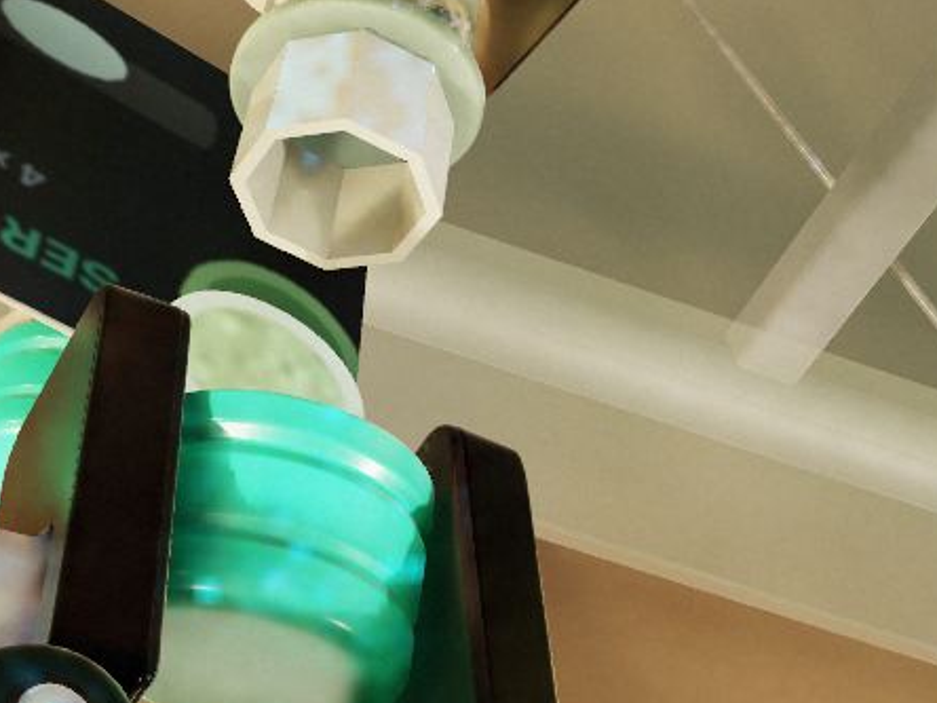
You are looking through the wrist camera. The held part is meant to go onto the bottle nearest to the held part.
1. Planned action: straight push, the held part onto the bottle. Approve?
No. Swing the held part's tail end 9° to the near side, pivoting on its leading end. Move the held part 4.5 mm to the far side. Then slide it straight on.
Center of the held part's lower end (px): [275, 471]
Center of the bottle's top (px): [335, 196]
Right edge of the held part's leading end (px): [434, 503]
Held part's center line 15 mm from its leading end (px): [239, 649]
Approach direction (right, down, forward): [0.13, -0.65, 0.75]
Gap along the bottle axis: 36.2 mm
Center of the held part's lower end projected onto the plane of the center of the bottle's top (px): [338, 163]
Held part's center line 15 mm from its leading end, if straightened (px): [242, 635]
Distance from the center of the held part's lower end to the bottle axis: 4.5 mm
